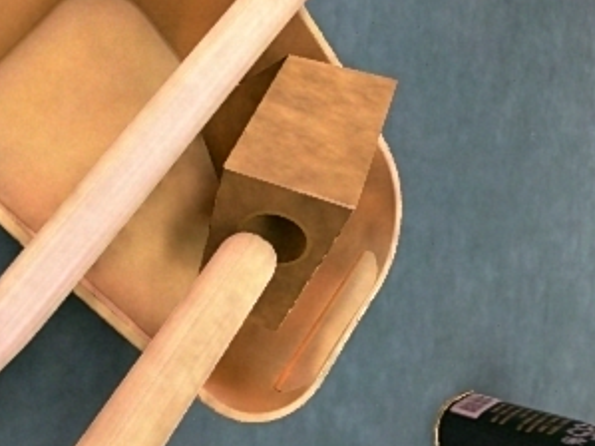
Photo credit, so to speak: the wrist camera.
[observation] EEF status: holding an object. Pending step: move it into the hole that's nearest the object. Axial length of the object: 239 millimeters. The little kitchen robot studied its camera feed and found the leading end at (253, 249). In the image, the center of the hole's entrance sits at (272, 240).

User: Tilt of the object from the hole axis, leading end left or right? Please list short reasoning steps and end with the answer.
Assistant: Leading end at (253, 249)
50 mm back along its center line: (154, 395)
If it were straight, that would be at (179, 410)
The difference has a component of 28.5 px left
At about 4.67 px/mm, that's 28.5 / 4.67 = 6.1 mm
Its back end leans asin(6.1 / 50) = 7° that way, so its leading end points right
Answer: Right

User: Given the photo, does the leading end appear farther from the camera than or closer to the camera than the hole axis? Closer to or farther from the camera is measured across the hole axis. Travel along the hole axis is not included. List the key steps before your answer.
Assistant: Leading end at (253, 249), hole at (272, 240)
Gap along the axis ≈ 3.0 mm
Pushed straight in, it lands at (257, 242)
Its miss has a component of 7.1 px farther from the camera
Scale that way ≈ 2.66 px/mm
Offset = 7.1 / 2.66 = 2.7 mm
Answer: Farther
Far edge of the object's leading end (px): (246, 265)
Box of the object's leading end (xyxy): [230, 229, 278, 268]
